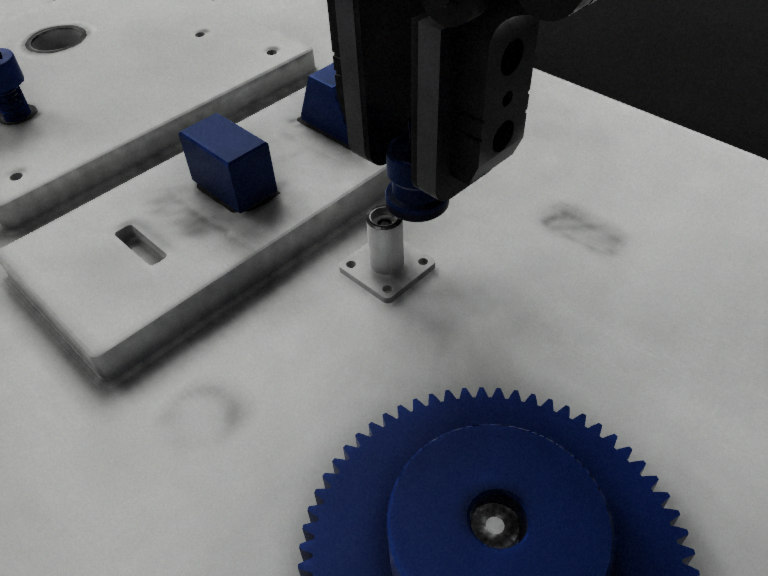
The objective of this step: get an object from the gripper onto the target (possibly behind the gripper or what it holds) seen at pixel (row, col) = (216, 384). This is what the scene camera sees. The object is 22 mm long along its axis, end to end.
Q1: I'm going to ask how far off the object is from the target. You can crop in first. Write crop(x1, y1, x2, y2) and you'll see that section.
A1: crop(340, 120, 500, 280)
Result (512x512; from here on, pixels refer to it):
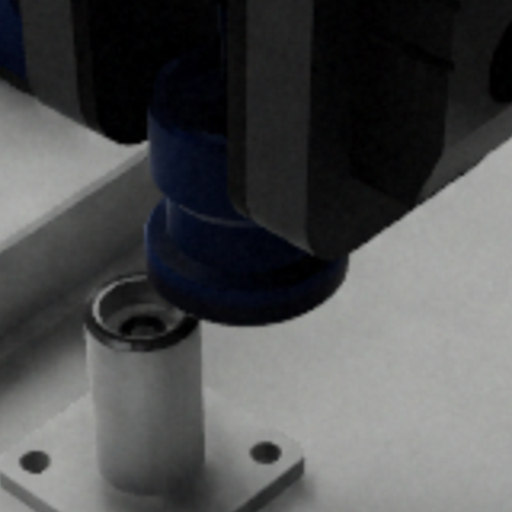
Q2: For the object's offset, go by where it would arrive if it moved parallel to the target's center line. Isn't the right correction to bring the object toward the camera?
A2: Yes
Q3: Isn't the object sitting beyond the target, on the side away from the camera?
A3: Yes
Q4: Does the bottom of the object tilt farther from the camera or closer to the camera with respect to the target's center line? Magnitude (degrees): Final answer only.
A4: 0 deg
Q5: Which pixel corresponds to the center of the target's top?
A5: [141, 307]
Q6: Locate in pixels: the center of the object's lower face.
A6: [246, 264]
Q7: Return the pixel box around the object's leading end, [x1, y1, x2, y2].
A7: [145, 202, 348, 331]
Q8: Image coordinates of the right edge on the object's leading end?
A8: [348, 261]
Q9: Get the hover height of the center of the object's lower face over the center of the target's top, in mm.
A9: 2 mm
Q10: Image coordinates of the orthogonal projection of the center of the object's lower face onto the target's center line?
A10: [140, 287]
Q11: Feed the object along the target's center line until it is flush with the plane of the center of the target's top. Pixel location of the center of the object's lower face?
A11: [247, 284]
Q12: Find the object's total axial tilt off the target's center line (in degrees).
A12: 1 deg
